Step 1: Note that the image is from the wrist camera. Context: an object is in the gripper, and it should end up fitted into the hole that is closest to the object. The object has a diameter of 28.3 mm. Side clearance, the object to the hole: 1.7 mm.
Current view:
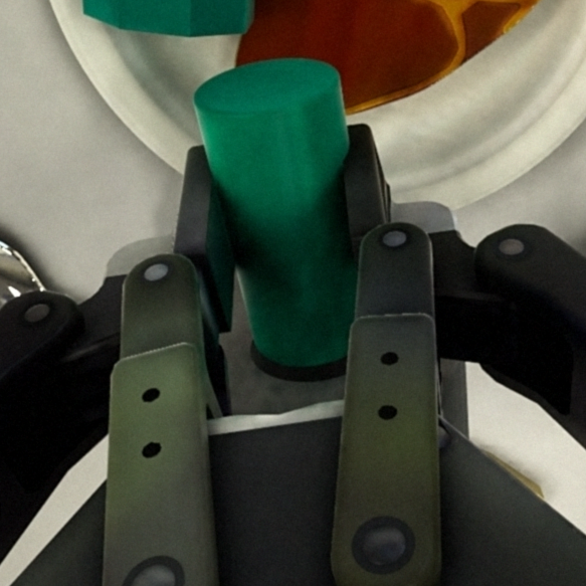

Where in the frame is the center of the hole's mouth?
[317, 340]
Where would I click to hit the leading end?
[314, 327]
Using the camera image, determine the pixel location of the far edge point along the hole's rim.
[312, 305]
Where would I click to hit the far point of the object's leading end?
[309, 293]
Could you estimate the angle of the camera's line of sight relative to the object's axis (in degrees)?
53
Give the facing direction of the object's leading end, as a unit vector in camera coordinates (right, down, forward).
[0.11, 0.82, 0.55]
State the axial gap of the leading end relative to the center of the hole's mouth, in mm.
3
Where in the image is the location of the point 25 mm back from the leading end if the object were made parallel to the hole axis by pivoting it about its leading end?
[299, 231]
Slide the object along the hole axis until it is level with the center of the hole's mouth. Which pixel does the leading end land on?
[316, 339]
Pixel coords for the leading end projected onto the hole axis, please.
[315, 328]
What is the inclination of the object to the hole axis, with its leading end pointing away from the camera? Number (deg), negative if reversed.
+4
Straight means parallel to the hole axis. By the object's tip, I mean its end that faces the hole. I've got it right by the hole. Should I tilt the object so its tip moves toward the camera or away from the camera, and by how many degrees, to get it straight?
Tip toward the camera, 4°
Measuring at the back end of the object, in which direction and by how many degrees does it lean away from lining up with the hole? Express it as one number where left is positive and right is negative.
+2°
